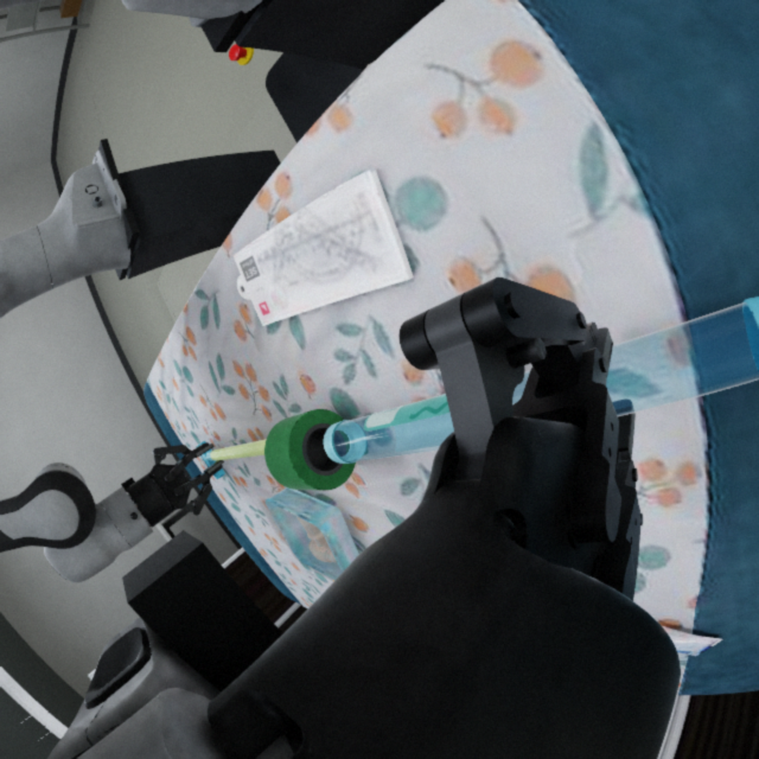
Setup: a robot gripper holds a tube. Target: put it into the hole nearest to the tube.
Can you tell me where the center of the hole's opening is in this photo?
[325, 449]
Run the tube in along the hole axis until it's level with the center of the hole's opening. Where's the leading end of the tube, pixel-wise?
[319, 446]
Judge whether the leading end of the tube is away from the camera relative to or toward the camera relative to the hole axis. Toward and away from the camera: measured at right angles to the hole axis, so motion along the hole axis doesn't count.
toward
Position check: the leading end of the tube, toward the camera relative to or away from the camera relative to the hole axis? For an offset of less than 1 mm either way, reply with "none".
toward
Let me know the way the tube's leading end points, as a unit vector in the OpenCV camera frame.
[-0.66, 0.24, 0.72]
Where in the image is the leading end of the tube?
[339, 443]
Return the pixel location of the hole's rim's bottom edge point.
[328, 470]
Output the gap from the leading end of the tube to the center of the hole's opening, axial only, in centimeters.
2.81 cm
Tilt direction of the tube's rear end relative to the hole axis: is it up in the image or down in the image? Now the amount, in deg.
up, 1°
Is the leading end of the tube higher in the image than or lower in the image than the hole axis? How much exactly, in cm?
higher, 0.29 cm
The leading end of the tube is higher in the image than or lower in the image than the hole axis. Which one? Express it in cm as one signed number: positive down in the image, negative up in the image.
-0.29
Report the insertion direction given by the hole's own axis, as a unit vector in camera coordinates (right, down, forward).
[-0.66, 0.23, 0.71]
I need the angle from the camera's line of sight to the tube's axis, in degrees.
36°
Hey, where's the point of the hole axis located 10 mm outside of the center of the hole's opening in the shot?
[331, 448]
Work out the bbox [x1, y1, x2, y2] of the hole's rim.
[306, 427, 342, 471]
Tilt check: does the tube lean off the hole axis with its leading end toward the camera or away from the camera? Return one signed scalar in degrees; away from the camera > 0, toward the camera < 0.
+1
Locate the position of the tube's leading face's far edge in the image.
[354, 441]
